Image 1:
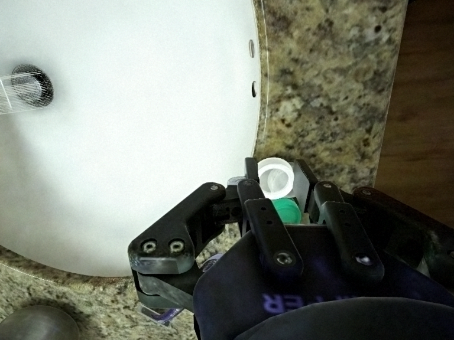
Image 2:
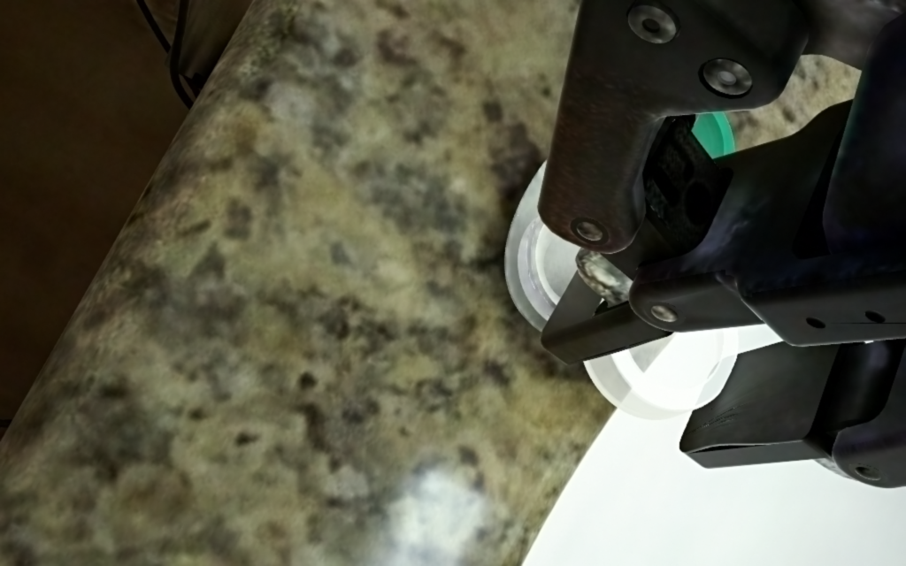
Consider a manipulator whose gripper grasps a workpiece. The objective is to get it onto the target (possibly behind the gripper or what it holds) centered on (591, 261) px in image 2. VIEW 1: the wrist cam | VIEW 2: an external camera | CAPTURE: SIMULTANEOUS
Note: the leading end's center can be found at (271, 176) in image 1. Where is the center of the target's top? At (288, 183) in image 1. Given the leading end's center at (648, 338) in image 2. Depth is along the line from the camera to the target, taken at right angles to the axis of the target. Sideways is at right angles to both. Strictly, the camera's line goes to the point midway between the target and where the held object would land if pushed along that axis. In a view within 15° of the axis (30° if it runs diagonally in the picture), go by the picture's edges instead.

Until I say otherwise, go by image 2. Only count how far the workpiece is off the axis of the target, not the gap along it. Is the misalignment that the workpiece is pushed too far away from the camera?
Yes

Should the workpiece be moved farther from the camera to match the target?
No

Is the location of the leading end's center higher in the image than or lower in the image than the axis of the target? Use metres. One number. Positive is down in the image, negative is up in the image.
0.018

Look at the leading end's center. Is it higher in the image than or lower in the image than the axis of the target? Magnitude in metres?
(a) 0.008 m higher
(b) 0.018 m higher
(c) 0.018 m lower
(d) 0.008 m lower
c

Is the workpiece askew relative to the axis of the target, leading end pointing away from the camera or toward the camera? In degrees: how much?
Toward, 1 deg

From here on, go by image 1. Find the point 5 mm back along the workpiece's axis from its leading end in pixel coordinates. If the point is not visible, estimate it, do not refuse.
(272, 179)

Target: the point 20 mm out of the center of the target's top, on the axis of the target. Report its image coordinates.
(294, 196)

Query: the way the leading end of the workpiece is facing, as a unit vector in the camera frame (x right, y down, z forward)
[0.02, -0.43, 0.90]

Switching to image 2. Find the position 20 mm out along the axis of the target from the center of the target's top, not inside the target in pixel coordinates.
(644, 239)

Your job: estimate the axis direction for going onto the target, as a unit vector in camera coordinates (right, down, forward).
[-0.39, 0.19, 0.90]

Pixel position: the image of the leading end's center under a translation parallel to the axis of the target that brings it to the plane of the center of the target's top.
(628, 344)

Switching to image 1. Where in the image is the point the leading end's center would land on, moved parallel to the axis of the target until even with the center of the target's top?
(270, 172)

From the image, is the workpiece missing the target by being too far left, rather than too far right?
Yes

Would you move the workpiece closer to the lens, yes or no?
No

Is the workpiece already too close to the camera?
Yes
